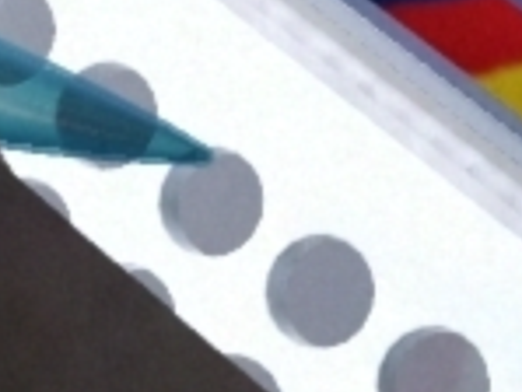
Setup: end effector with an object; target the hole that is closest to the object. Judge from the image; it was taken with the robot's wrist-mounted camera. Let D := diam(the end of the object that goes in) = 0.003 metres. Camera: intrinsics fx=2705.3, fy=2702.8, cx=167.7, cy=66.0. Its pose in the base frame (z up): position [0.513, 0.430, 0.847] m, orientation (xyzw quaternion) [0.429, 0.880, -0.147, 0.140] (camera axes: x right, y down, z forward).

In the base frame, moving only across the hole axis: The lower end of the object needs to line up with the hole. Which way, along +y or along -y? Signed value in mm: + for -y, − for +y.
-2

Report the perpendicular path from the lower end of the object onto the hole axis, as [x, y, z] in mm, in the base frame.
[2.6, 1.6, 0.0]

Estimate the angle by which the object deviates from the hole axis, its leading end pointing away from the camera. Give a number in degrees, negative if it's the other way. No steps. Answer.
0.4

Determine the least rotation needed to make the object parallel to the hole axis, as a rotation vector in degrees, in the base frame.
[0, 0, 0]

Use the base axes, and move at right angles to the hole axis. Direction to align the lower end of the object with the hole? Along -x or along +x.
+x

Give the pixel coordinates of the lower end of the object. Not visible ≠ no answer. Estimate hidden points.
(205, 156)

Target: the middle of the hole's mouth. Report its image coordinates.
(211, 202)

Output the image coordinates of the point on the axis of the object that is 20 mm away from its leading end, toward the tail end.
(93, 123)

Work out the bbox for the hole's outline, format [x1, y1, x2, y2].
[160, 147, 262, 257]

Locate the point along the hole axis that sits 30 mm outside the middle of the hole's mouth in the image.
(35, 156)

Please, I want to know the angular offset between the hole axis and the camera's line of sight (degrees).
21.7

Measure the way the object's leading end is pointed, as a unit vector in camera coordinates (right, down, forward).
[0.37, 0.13, 0.92]

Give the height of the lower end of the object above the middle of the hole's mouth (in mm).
2

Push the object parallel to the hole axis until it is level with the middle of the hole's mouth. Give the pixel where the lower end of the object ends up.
(216, 159)

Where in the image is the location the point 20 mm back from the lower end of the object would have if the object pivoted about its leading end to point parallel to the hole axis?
(92, 121)

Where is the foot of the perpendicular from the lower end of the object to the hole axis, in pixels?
(199, 199)
